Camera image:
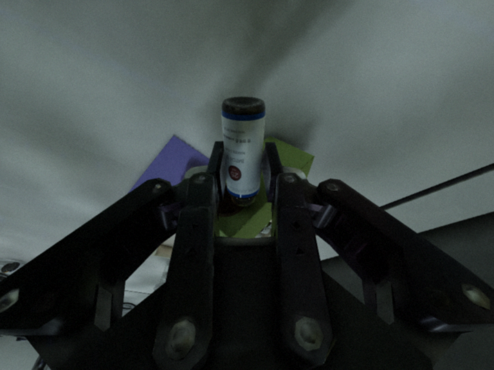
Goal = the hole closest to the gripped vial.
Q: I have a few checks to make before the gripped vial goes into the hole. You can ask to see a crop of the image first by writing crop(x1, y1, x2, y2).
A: crop(170, 70, 350, 250)
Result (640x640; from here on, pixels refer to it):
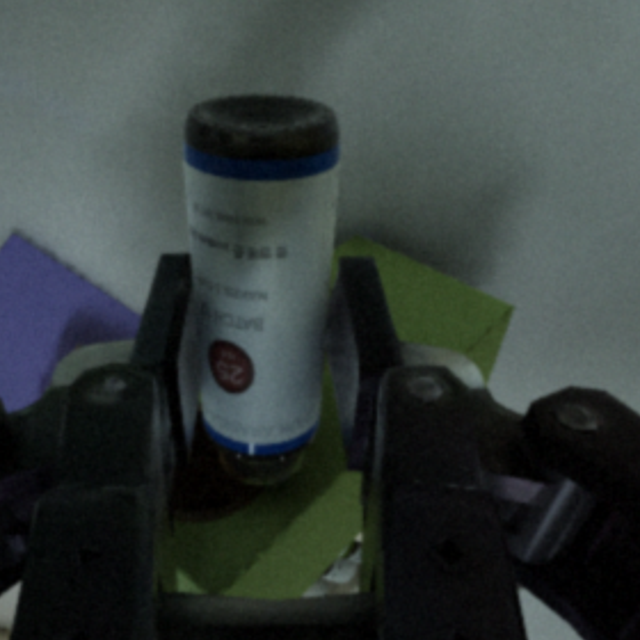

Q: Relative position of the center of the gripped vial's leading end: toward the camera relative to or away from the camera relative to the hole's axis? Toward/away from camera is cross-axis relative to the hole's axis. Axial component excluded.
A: Toward

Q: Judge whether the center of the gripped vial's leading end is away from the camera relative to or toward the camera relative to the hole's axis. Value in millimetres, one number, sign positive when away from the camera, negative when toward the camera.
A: -4.5
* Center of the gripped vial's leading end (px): (261, 455)

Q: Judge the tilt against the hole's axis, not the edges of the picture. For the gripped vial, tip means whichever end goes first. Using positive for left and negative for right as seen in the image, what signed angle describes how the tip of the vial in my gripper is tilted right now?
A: 2°

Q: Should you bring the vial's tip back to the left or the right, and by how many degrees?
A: The right, 2°
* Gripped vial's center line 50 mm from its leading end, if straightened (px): (255, 261)
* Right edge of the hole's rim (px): (261, 452)
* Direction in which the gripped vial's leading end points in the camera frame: [-0.01, 0.78, 0.63]

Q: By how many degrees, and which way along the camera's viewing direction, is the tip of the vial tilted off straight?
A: 9° toward the camera

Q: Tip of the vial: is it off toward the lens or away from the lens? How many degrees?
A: Toward the lens, 9°
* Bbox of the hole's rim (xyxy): [135, 411, 261, 511]
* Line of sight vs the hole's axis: 38°
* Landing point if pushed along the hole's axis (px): (261, 468)
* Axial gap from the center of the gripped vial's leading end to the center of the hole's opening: 4.7 mm
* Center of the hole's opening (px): (199, 458)
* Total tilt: 9°
